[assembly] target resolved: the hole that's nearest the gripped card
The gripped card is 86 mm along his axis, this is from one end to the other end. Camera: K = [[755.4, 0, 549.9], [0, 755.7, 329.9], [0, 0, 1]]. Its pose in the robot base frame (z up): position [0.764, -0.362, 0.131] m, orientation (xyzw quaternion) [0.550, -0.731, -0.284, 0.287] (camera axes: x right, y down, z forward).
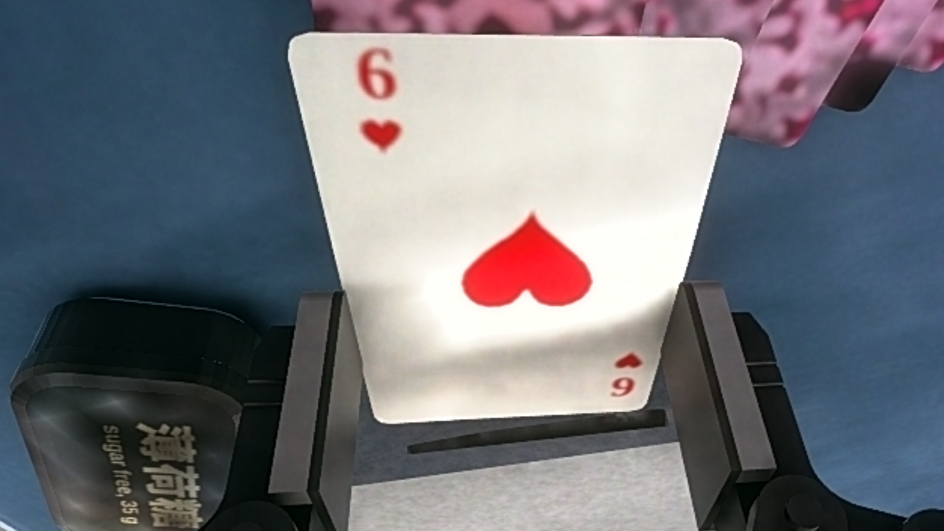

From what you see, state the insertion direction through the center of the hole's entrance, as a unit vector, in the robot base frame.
[-0.99, 0.12, 0.00]
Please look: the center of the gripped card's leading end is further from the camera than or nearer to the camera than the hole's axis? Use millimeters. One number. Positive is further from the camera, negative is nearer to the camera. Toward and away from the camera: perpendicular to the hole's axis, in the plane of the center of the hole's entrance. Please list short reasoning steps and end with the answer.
Leading end at (512, 416), hole at (536, 431)
Gap along the axis ≈ 15.9 mm
Pushed straight in, it lands at (522, 457)
Its miss has a component of 22.3 px nearer to the camera
Scale that way ≈ 3.65 px/mm
Offset = 22.3 / 3.65 = 6.1 mm
Answer: -6.1
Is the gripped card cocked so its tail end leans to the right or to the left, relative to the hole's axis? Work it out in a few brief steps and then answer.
Leading end at (512, 416)
50 mm back along its center line: (516, 247)
If it were straight, that would be at (467, 236)
The difference has a component of 44.7 px to the right
At about 6.25 px/mm, that's 44.7 / 6.25 = 7.2 mm
Its tail end leans asin(7.2 / 50) = 8° that way, so its leading end points to the left
Answer: right
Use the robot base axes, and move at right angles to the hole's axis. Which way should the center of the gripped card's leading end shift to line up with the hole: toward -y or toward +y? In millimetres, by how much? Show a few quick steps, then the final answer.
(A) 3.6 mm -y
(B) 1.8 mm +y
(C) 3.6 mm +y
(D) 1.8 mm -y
Move to the right ≈ 4.3 mm, along [-0.12, -0.99, -0.10]
Move further from the camera ≈ 6.1 mm, along [0.01, 0.10, -0.99]
y: 4.3 × -0.99 + 6.1 × 0.1 = -3.6 mm
Answer: A
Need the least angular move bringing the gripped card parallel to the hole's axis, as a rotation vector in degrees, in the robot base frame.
[1, 4, 9]
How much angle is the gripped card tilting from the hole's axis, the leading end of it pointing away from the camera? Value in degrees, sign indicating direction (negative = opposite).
5
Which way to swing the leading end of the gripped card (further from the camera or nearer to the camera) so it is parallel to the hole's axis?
nearer
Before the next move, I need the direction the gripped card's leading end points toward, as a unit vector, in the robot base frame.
[-0.96, 0.27, -0.07]
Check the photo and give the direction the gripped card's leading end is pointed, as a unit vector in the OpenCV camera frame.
[-0.05, 0.63, 0.78]
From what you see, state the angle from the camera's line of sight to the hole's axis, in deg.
35
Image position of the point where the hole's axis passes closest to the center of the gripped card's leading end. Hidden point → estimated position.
(527, 389)
